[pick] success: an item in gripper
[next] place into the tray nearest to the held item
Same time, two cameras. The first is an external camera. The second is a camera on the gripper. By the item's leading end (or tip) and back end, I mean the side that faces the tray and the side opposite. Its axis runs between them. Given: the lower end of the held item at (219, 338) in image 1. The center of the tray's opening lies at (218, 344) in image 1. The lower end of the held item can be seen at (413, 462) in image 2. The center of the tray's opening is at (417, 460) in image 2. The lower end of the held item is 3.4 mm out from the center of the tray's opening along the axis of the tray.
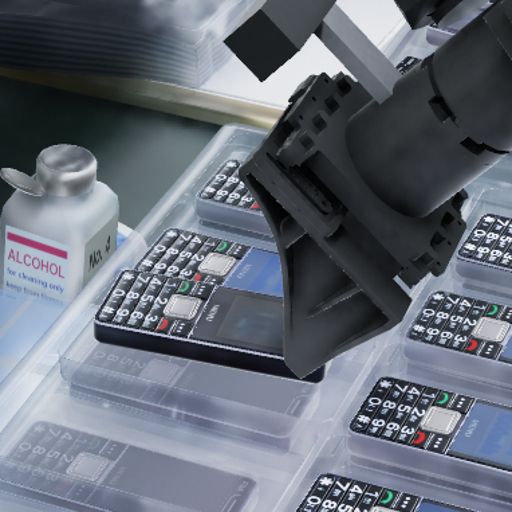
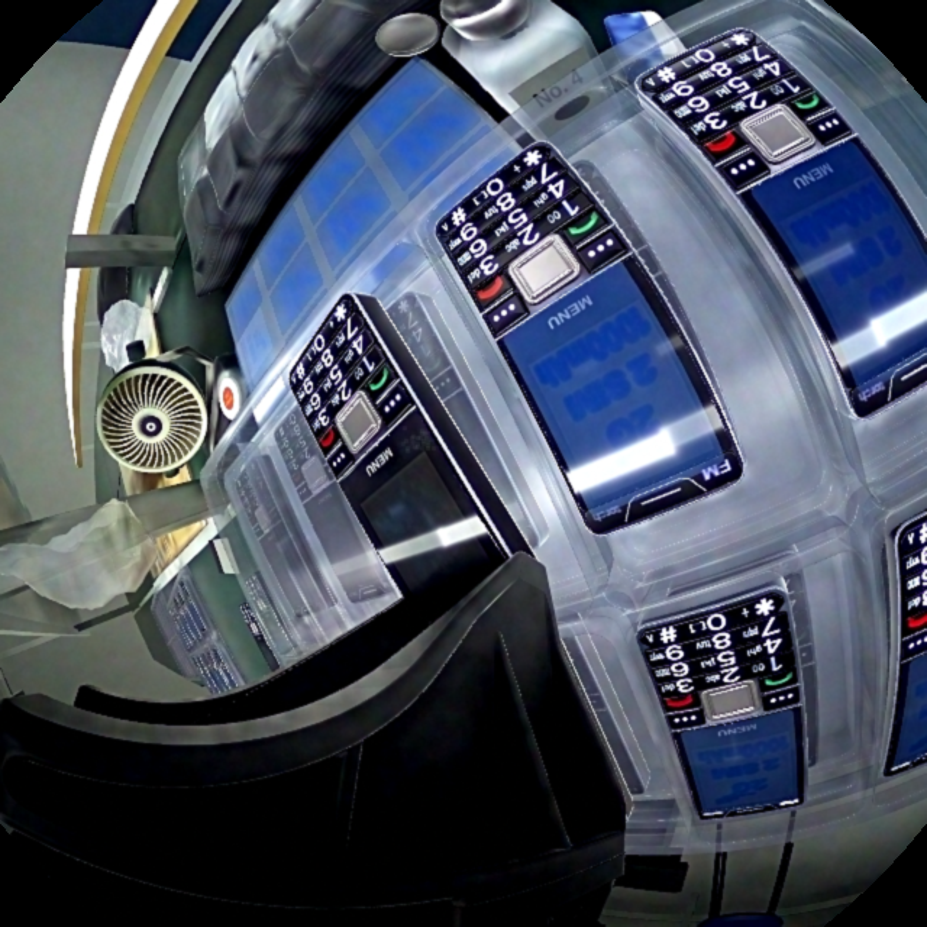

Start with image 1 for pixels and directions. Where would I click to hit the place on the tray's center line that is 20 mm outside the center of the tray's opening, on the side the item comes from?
(219, 310)
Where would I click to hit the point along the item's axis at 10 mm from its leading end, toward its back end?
(220, 321)
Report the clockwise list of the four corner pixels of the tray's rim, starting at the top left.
(119, 271), (382, 335), (326, 425), (50, 354)
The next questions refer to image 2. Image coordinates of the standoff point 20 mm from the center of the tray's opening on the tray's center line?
(378, 472)
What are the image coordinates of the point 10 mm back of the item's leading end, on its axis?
(393, 469)
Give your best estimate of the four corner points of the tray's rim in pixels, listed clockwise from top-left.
(411, 230), (606, 612), (429, 646), (296, 357)
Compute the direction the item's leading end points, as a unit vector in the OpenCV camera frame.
[0.54, -0.22, 0.81]
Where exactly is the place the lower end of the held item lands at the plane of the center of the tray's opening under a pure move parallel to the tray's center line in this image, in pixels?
(419, 460)
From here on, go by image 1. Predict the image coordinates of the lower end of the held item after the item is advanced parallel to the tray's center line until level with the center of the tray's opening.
(219, 344)
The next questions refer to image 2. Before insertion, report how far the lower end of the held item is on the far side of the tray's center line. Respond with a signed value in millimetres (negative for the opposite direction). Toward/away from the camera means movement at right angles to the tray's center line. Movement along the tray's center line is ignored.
-0.6
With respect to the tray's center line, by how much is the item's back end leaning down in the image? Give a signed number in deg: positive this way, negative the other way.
+0.5
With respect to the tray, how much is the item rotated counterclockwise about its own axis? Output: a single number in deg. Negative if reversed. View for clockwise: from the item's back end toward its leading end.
+6.0
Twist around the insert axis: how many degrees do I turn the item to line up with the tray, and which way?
6.0°, clockwise
